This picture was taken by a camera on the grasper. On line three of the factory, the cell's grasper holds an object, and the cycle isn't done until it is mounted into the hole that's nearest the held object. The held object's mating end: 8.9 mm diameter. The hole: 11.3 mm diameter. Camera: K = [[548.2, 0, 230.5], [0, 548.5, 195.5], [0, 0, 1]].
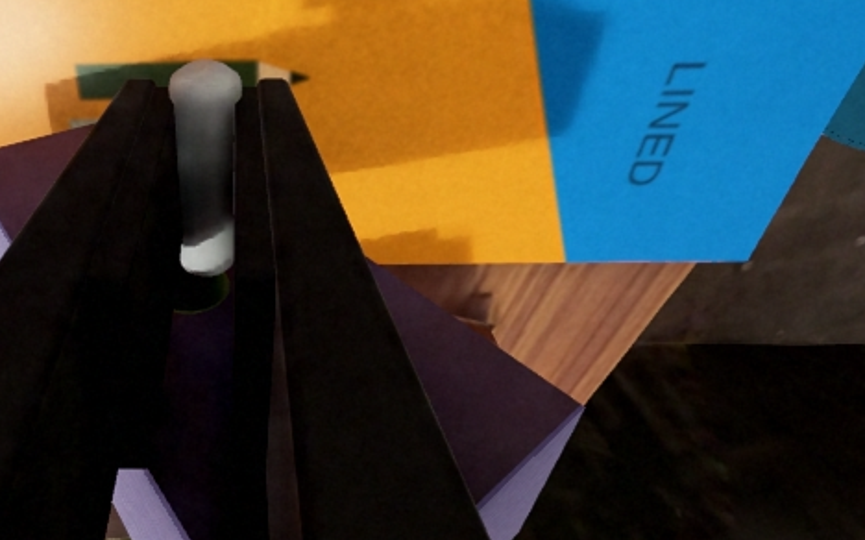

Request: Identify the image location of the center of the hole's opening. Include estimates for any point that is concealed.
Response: (190, 285)

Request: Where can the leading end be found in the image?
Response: (207, 265)

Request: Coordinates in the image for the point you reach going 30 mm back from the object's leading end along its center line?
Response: (206, 82)

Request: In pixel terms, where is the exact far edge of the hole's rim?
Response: (190, 262)

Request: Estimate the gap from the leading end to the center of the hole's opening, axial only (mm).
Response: 2.8 mm

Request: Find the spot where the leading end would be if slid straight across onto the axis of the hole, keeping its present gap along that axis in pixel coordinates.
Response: (189, 271)

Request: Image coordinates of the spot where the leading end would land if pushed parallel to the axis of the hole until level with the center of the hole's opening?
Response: (207, 278)

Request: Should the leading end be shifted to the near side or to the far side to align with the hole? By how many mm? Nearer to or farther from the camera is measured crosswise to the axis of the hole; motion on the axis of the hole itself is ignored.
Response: near side, 1.4 mm

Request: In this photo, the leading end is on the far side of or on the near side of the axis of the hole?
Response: far side

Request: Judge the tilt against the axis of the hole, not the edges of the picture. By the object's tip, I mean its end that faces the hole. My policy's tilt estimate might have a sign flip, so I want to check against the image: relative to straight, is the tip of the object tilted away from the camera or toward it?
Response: The tip is tilted away from the camera.
